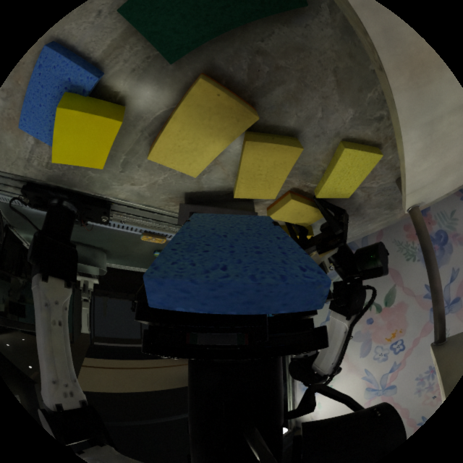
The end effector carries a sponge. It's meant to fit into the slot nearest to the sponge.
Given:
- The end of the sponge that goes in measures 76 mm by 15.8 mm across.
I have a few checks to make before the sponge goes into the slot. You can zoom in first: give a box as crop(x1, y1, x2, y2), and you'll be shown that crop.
crop(140, 170, 320, 350)
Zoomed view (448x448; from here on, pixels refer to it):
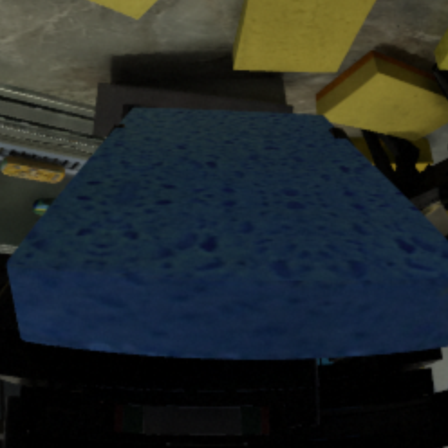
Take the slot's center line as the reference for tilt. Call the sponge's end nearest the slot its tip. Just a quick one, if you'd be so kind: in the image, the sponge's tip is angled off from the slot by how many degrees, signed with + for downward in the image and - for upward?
-11°
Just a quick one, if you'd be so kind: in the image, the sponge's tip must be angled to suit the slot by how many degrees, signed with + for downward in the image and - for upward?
+11°
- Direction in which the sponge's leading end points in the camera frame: [-0.02, -0.29, 0.96]
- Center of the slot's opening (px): (182, 124)
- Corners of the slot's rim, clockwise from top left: (123, 103), (245, 117), (242, 145), (120, 131)
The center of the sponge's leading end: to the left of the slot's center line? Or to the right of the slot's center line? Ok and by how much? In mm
Right, 27.7 mm
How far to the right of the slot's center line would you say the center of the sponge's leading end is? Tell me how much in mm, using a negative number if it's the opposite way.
+27.7
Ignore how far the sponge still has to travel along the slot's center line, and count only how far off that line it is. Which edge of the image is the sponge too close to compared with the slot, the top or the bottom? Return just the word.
top
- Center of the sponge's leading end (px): (228, 129)
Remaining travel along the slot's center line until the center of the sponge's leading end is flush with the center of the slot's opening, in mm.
Unclear when looking along the axis: probably 90 to 120 mm. A look from the side would settle it.
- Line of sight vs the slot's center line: 6 degrees
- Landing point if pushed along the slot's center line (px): (226, 119)
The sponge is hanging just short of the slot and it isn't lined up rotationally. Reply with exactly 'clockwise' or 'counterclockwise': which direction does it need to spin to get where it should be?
clockwise
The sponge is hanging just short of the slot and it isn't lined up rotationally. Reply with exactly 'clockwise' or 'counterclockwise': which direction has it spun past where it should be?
counterclockwise
